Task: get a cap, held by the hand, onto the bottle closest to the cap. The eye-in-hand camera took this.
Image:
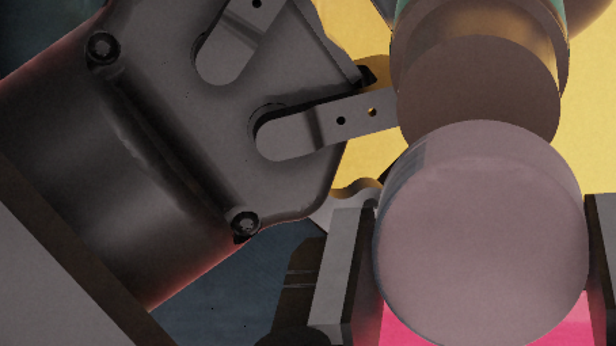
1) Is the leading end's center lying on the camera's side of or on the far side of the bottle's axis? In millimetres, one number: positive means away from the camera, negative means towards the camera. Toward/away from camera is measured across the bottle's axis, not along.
17.0
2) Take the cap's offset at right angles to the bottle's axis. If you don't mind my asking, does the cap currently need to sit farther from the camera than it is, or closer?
closer
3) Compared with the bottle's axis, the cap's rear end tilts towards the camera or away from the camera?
towards
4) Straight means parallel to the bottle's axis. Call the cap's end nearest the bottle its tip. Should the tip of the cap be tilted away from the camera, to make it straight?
No
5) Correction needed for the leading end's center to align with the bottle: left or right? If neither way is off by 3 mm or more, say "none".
none
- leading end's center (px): (481, 217)
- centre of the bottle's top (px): (478, 111)
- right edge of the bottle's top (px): (561, 110)
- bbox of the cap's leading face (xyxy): [379, 119, 583, 308]
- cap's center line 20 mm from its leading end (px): (480, 260)
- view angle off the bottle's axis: 27 deg
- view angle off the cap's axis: 22 deg
